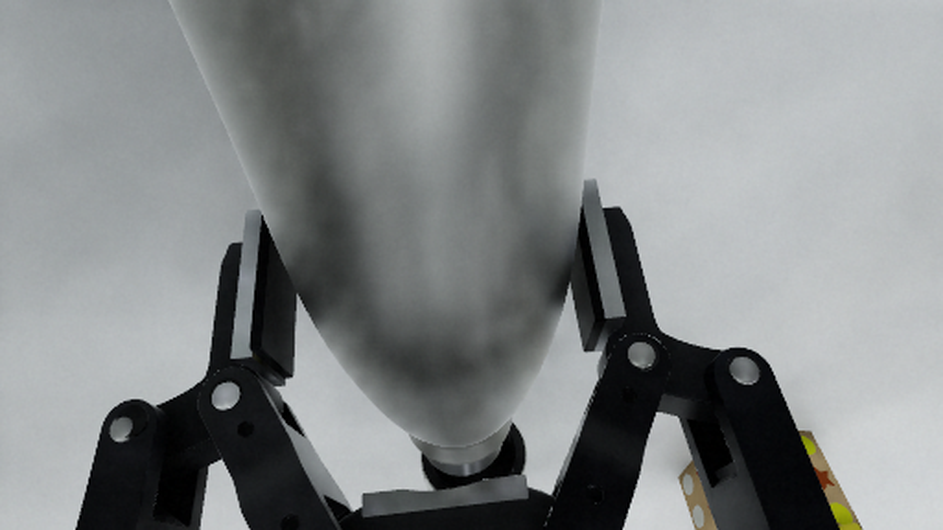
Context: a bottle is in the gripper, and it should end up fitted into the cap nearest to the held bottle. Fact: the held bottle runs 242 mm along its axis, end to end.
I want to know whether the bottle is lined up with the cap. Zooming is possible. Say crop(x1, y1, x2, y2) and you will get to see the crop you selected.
crop(250, 170, 610, 530)
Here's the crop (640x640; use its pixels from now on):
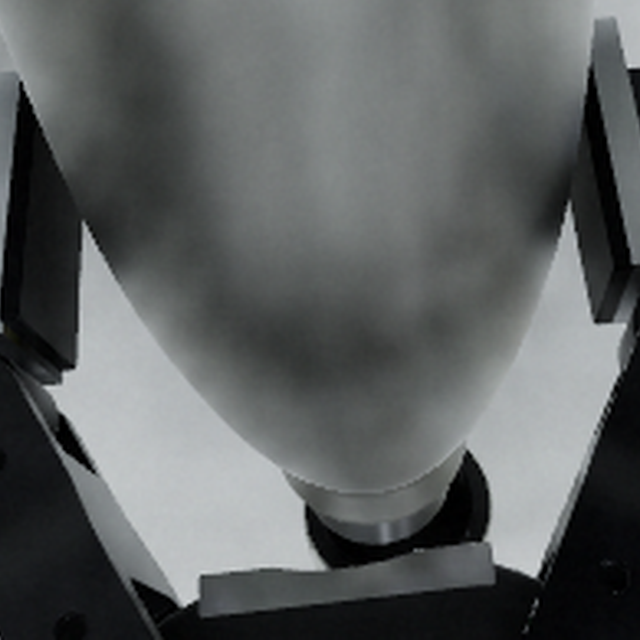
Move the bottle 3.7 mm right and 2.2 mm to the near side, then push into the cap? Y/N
No. Tilt the bottle's tail end 5 degrees to the far side, pivoting on its leading end. Then make that move, and guide it straight in.
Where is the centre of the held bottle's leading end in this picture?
[377, 472]
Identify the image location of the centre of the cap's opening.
[397, 499]
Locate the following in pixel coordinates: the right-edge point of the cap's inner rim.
[471, 489]
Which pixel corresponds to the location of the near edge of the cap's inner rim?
[405, 571]
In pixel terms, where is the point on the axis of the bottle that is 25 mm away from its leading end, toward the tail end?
[369, 419]
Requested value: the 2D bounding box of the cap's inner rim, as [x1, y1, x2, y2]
[322, 434, 471, 571]
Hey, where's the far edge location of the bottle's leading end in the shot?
[369, 407]
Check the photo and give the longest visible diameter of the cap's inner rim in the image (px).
151 px
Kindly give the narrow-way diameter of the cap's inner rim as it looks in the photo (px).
136 px
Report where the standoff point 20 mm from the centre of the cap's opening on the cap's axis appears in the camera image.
[392, 452]
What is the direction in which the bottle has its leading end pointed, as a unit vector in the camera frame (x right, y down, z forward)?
[0.05, 0.65, 0.76]
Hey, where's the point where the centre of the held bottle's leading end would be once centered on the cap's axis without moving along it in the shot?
[395, 479]
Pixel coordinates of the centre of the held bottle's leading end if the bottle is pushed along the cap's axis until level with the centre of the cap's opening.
[379, 492]
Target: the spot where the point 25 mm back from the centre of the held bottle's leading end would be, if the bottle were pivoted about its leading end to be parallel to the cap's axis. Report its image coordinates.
[369, 410]
